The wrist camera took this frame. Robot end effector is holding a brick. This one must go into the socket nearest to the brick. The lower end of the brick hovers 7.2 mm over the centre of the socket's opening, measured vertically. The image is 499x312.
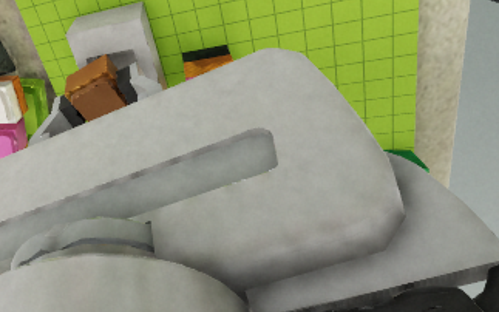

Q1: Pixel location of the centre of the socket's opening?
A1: [116, 74]

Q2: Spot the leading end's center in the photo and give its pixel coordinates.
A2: [99, 82]

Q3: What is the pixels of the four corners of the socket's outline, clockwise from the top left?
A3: [85, 58], [133, 48], [146, 91], [100, 98]

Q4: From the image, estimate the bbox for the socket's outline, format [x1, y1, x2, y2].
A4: [85, 48, 146, 98]

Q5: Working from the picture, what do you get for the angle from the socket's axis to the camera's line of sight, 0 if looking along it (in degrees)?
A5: 34

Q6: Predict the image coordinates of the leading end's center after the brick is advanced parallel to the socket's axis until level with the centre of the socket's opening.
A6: [101, 76]

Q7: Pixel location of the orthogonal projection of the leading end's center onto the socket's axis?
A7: [114, 80]

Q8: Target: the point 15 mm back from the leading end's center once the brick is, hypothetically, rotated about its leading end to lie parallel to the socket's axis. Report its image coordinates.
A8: [95, 95]

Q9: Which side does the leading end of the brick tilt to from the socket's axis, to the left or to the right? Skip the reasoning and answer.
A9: Left

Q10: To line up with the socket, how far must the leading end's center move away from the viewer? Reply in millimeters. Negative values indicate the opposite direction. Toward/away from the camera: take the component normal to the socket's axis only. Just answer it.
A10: -4.4

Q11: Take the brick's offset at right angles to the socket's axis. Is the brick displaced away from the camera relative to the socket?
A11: Yes

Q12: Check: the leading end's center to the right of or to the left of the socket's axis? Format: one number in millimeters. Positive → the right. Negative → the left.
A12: -9.7

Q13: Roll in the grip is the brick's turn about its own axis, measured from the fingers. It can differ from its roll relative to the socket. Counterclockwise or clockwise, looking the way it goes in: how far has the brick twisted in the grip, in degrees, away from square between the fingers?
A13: counterclockwise, 6 degrees

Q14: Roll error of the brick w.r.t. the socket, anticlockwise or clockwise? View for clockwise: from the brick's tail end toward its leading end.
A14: Anticlockwise

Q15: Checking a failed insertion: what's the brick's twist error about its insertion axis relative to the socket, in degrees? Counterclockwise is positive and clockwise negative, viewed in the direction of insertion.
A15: 16°
